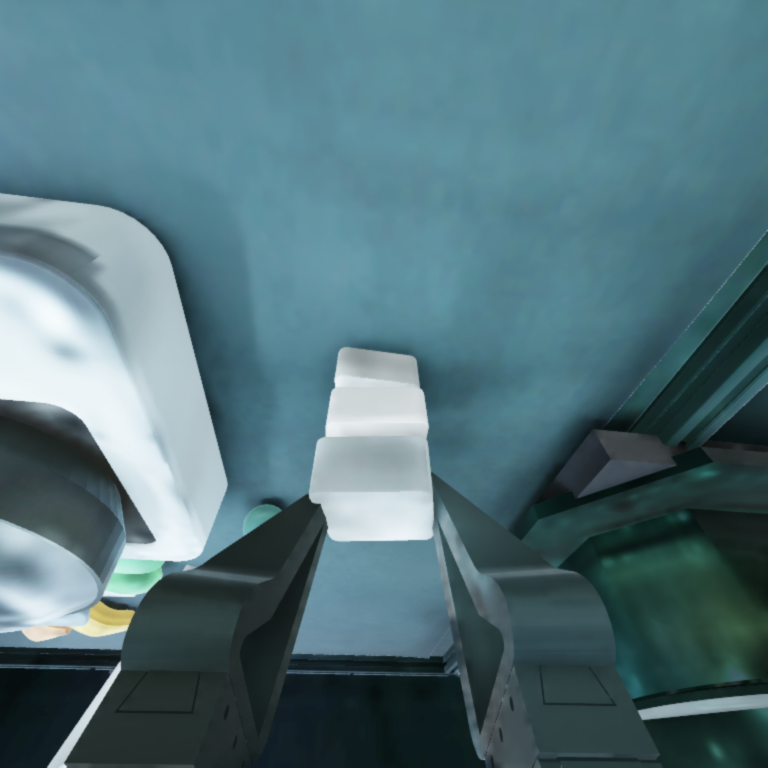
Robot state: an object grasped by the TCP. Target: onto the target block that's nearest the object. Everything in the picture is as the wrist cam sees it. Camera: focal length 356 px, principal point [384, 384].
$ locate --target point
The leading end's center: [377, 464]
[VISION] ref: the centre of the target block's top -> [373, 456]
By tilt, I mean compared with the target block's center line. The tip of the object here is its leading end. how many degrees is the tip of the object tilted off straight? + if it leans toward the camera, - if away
+6°
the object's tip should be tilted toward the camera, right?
no
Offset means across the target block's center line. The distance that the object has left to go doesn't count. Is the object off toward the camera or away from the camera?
toward the camera
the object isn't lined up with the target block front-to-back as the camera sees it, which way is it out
forward, toward the camera
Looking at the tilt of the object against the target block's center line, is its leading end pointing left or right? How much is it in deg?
right, 1°
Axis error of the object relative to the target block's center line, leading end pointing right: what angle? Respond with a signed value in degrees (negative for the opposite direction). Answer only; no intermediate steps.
+1
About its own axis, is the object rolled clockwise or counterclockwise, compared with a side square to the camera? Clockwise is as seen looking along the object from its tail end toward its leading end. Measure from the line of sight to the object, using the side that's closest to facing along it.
counterclockwise
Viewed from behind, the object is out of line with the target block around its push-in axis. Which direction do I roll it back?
Clockwise
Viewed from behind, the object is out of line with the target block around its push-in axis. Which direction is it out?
Counterclockwise
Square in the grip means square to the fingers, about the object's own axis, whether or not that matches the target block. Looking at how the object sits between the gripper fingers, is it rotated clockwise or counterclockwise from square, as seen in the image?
Counterclockwise
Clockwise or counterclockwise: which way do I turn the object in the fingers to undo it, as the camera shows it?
clockwise
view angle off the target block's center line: 52°
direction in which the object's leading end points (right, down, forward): [0.01, -0.72, 0.69]
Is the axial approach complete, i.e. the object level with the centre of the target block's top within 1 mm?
no
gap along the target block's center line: 7.9 mm
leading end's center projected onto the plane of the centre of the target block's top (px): [377, 448]
